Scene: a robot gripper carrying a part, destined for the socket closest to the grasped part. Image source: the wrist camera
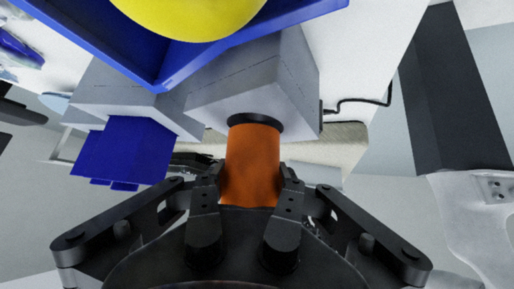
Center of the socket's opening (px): (255, 127)
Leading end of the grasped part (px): (254, 133)
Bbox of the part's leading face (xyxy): [228, 122, 279, 141]
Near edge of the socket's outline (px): (256, 113)
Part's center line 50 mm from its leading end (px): (250, 188)
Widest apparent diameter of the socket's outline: 57 px
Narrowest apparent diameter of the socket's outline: 24 px
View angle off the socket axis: 66°
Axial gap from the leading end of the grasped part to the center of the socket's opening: 4.7 mm
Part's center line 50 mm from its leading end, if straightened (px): (246, 188)
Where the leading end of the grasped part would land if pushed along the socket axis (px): (254, 129)
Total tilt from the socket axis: 4°
